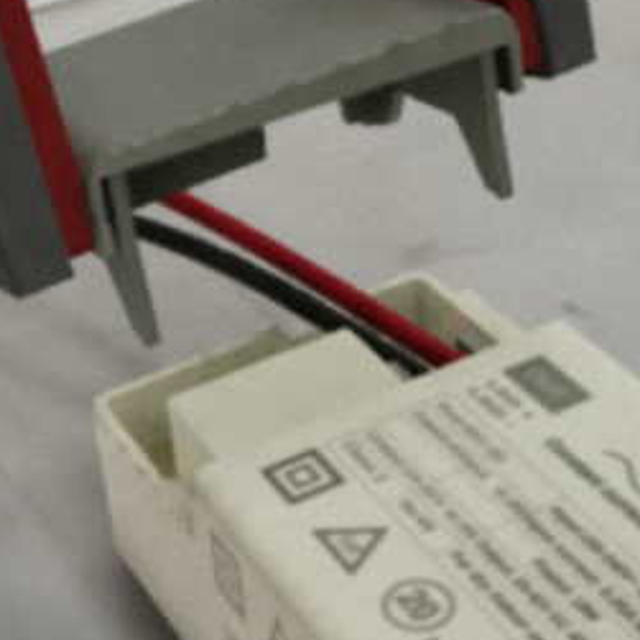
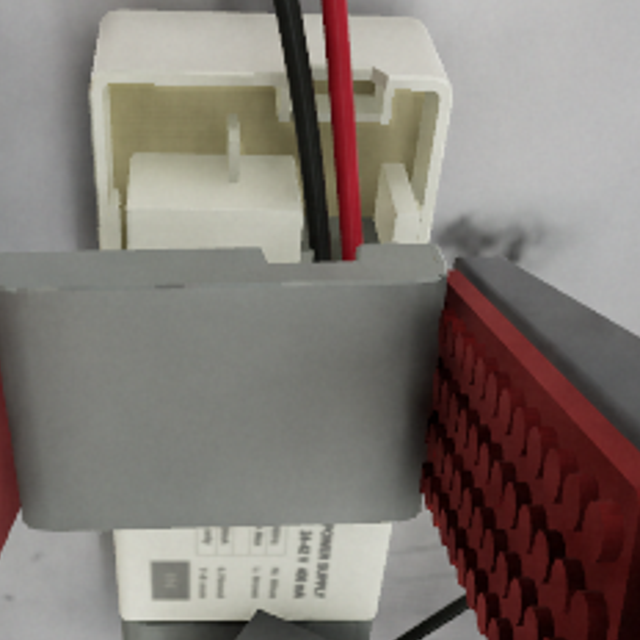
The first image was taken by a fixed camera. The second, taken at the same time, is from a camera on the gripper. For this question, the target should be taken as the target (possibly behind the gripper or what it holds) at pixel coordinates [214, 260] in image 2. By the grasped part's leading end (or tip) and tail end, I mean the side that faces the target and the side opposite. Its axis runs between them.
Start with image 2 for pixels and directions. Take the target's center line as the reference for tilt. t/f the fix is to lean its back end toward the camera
false
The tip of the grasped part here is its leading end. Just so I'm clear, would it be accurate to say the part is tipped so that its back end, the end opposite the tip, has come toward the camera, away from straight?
Yes
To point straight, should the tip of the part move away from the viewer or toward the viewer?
toward
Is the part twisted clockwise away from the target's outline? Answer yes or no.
No
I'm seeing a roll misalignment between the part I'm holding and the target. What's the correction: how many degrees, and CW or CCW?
2° CW
